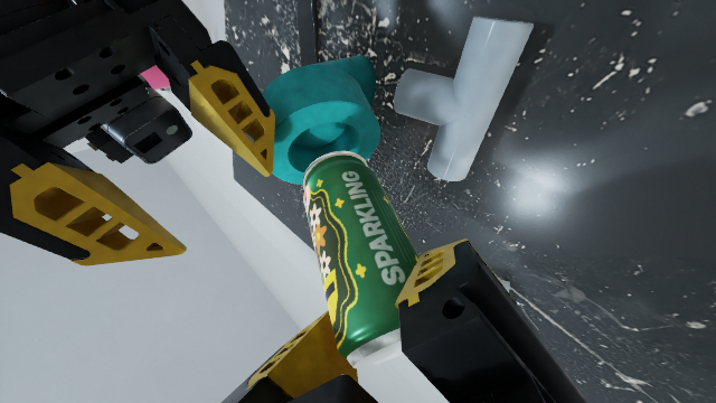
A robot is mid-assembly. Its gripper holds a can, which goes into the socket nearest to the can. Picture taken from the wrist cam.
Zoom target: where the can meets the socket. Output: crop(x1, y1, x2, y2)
crop(170, 90, 480, 400)
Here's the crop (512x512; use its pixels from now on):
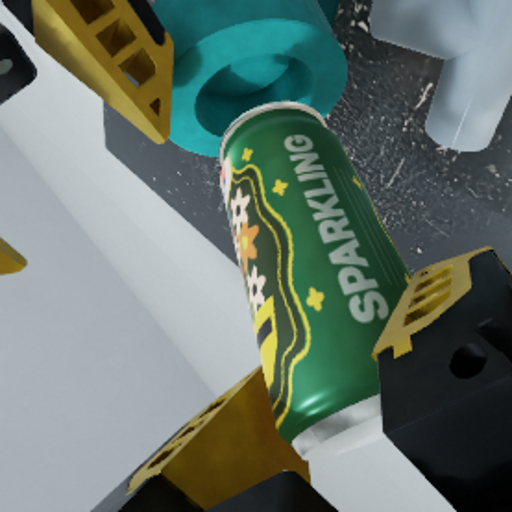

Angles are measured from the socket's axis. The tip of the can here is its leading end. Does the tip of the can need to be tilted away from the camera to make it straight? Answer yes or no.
no

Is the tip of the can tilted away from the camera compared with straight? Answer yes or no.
yes

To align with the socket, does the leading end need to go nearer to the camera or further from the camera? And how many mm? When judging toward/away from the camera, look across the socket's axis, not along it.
nearer, 5.0 mm

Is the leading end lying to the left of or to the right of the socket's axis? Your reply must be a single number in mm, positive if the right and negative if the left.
+0.5

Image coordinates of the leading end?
x=275, y=146

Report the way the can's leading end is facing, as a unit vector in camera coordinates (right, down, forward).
[-0.30, -0.72, 0.62]

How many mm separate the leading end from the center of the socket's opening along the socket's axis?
24.5 mm

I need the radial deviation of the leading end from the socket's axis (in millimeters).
5.0 mm
